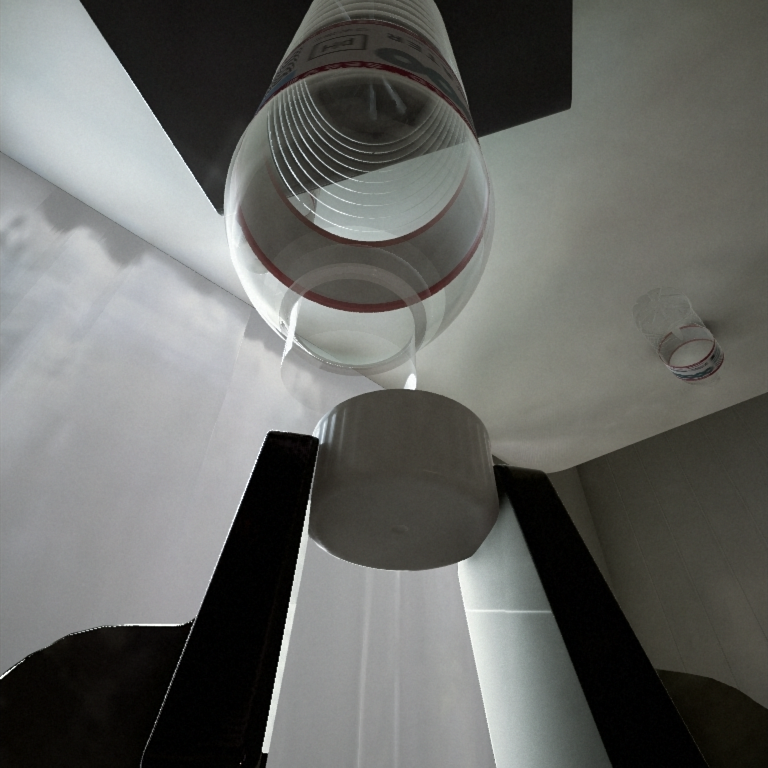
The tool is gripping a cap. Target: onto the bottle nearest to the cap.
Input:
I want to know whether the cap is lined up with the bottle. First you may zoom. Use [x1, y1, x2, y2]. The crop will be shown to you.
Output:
[190, 220, 620, 650]
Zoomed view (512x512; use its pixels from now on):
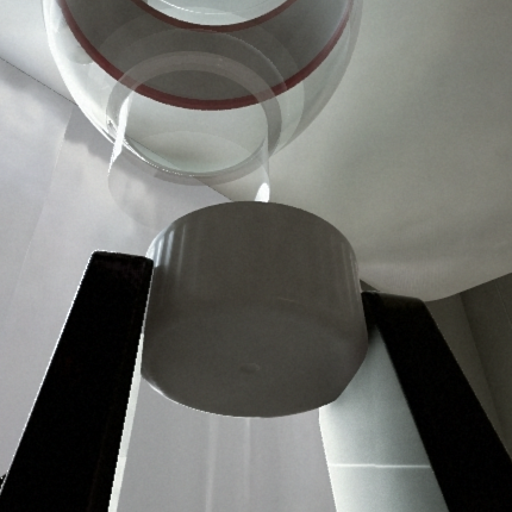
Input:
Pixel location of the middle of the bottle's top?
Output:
[194, 130]
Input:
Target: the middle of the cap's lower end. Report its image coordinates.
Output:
[250, 277]
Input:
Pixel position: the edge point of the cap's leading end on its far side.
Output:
[244, 335]
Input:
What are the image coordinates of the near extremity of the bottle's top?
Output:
[192, 55]
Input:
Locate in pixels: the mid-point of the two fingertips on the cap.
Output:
[244, 339]
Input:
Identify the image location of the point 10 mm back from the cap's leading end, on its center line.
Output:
[250, 346]
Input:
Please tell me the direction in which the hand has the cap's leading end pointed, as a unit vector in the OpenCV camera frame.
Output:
[0.03, -0.68, 0.73]
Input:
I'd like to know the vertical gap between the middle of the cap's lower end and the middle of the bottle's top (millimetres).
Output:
27.4
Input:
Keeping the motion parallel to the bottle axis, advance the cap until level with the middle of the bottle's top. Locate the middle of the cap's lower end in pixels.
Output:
[247, 132]
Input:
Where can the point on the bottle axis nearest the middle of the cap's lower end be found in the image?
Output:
[182, 275]
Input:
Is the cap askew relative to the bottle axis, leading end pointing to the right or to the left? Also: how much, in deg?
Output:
1° right
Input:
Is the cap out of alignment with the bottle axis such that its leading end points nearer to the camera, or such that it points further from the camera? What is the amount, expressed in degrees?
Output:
7° further
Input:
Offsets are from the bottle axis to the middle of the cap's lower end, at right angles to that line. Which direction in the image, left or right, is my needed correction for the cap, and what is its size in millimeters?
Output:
Left, 8.7 mm
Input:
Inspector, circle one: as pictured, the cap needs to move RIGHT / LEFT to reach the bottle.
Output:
Left
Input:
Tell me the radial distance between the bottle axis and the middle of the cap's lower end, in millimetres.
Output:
8.7
